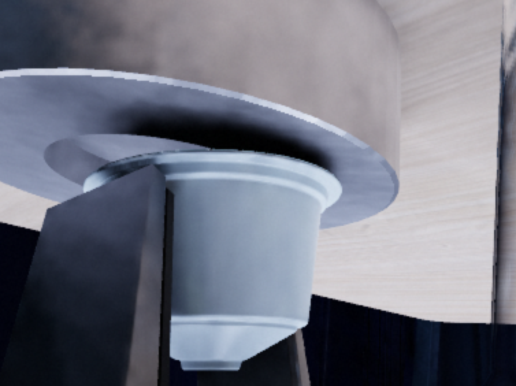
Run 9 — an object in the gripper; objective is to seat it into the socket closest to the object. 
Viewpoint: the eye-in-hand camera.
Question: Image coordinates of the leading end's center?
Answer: [212, 188]
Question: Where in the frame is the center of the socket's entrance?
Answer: [163, 179]
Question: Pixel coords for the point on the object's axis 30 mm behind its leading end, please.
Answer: [211, 335]
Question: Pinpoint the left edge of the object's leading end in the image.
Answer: [84, 184]
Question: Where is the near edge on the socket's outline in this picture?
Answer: [164, 138]
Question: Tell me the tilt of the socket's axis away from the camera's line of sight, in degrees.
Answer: 74°
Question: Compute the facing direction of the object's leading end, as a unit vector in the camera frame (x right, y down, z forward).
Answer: [0.00, -0.93, 0.37]
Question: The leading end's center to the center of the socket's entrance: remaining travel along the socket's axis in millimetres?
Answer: 6.4 mm
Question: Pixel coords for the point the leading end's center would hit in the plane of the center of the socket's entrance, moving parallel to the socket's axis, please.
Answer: [216, 160]
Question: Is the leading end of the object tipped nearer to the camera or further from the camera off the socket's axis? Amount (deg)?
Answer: Further, 1°
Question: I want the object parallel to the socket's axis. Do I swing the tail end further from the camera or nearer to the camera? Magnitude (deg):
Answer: Further, 1°
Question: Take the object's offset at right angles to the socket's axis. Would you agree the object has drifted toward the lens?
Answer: Yes
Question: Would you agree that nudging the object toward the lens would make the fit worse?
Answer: Yes
